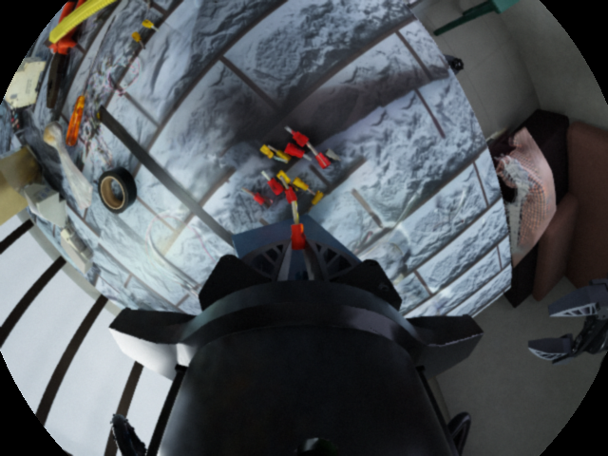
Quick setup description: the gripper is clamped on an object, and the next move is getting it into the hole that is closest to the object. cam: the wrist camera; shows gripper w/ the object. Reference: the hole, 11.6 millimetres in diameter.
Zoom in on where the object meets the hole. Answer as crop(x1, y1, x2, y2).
crop(240, 180, 380, 320)
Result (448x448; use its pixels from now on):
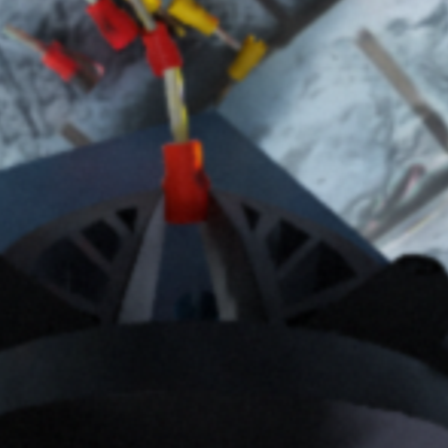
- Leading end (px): [189, 218]
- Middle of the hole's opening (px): [198, 307]
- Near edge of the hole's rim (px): [200, 324]
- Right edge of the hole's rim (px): [223, 304]
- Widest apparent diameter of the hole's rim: 51 px
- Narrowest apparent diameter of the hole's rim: 33 px
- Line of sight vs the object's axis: 79°
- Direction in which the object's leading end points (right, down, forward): [0.09, 0.99, 0.10]
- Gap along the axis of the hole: 23 mm
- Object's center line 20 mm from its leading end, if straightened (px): [180, 137]
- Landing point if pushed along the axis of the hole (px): [197, 299]
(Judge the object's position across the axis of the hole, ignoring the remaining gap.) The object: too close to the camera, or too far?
Too far
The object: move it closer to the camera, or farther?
Closer
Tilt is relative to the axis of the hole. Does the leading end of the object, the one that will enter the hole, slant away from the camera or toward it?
toward
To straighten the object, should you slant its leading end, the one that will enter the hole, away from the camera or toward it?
away
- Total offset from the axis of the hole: 3 mm
